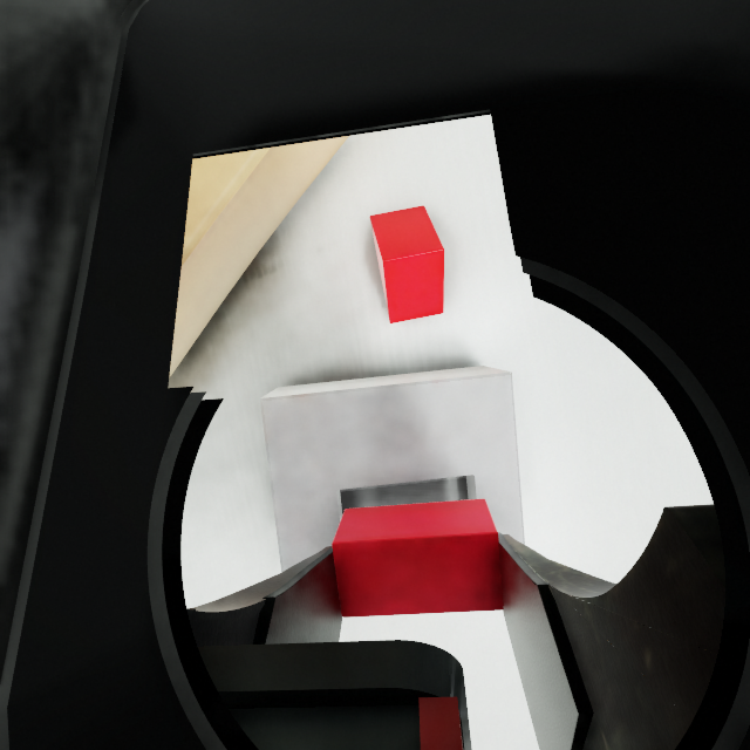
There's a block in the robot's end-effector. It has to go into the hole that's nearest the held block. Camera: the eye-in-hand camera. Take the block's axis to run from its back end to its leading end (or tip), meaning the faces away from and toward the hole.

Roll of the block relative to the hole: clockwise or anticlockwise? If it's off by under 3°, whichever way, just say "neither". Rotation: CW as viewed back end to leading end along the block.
neither
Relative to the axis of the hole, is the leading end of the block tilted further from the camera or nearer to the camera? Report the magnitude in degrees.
nearer, 1°
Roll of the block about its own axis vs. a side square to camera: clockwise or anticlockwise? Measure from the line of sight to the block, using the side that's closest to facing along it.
anticlockwise
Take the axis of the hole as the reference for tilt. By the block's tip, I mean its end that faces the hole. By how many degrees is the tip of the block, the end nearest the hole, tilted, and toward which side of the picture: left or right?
8° to the right
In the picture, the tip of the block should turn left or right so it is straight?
left
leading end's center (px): [417, 536]
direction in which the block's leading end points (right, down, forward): [0.09, -0.13, 0.99]
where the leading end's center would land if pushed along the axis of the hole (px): [413, 522]
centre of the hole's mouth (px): [409, 517]
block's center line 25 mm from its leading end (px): [417, 576]
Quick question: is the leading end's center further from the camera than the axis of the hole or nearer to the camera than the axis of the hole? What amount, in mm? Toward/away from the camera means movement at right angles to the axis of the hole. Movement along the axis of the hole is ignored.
further, 2.2 mm
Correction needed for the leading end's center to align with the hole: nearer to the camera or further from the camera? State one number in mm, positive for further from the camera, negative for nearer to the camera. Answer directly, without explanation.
-2.2
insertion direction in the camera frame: [-0.04, -0.08, 1.00]
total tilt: 8°
